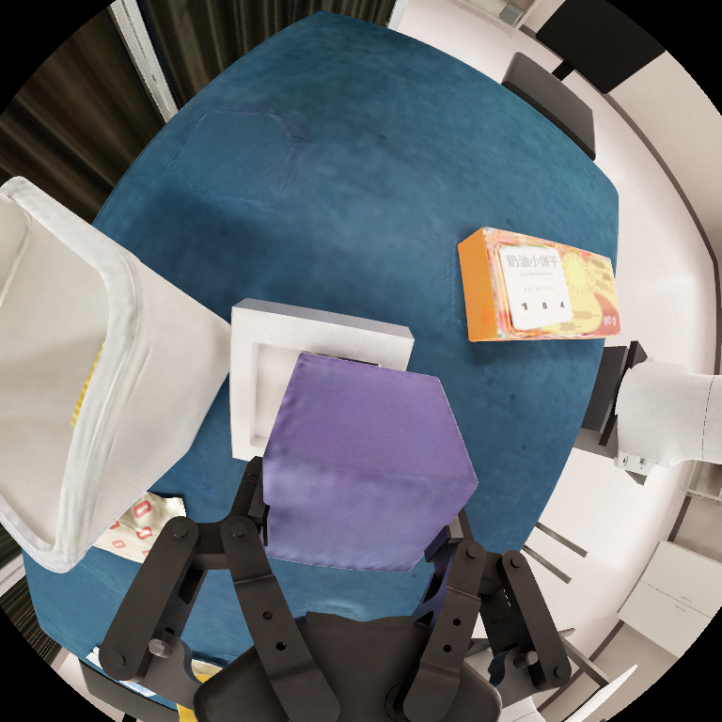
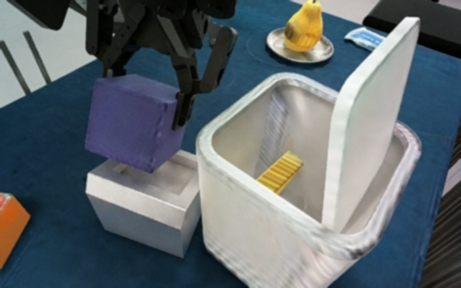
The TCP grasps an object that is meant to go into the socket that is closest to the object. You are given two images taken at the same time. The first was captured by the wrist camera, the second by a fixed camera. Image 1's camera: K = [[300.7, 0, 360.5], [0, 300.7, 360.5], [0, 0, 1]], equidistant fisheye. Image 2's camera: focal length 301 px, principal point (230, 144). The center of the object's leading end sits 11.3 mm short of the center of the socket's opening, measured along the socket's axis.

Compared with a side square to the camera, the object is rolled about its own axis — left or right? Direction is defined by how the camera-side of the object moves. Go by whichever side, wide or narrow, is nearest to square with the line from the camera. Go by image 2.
left
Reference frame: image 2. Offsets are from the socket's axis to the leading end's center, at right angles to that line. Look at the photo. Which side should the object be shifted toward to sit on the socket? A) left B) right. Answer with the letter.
B
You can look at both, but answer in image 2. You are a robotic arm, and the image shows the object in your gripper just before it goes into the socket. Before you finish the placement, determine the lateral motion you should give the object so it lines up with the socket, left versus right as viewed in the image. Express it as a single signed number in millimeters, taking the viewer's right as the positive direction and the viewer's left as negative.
+28.3 mm
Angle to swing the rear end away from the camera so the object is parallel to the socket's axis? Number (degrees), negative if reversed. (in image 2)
-4
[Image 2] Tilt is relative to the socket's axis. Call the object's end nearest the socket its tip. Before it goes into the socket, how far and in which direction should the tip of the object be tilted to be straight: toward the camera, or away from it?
4° away from the camera
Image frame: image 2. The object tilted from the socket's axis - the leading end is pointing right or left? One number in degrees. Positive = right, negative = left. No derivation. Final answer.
-1
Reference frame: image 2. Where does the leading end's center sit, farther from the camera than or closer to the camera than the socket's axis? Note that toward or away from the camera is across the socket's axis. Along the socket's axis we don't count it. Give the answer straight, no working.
farther
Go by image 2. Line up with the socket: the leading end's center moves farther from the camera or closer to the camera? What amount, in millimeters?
4.2 mm closer
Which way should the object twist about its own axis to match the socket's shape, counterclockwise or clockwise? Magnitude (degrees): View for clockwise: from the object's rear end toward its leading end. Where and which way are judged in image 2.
1° counterclockwise
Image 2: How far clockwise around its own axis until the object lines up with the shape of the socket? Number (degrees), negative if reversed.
-1
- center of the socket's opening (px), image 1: (308, 410)
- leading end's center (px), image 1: (357, 420)
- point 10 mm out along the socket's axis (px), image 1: (305, 420)
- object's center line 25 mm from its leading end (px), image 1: (356, 453)
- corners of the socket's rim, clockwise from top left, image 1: (252, 341), (382, 364), (356, 465), (249, 445)
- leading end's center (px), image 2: (136, 150)
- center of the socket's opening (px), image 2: (161, 166)
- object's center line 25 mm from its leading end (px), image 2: (140, 128)
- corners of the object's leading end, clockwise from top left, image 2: (83, 149), (124, 131), (179, 151), (150, 175)
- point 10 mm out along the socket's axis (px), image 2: (163, 158)
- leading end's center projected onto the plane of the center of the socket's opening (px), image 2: (134, 159)
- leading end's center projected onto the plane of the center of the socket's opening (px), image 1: (357, 409)
